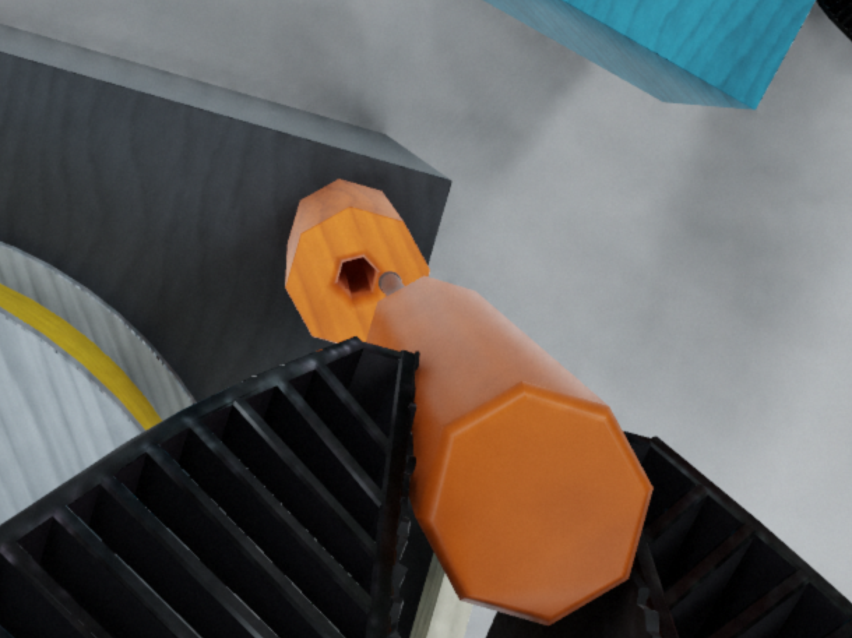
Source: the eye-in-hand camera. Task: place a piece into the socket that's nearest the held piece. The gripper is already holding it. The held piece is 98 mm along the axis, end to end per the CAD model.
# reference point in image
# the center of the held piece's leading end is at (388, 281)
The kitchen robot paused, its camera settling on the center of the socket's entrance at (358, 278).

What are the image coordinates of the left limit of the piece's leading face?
(377, 281)
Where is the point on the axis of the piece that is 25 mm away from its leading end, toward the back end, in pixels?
(406, 308)
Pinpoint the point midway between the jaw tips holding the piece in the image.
(453, 521)
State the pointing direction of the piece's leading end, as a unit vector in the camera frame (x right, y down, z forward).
[-0.05, 0.06, 1.00]
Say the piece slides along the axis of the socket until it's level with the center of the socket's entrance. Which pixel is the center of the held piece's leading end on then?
(384, 271)
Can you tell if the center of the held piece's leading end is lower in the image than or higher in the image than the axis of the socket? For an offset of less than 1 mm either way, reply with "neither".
Higher
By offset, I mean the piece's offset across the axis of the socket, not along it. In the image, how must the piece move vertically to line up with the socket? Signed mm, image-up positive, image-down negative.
-1.2 mm
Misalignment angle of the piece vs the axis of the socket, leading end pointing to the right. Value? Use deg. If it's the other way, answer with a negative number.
0
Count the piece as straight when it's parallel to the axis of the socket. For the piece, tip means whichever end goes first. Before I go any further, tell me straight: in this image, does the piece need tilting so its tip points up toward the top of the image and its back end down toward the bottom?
Yes
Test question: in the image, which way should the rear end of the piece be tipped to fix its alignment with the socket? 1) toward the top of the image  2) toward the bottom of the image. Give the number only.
2
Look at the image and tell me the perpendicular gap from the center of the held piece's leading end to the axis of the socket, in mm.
4.5 mm
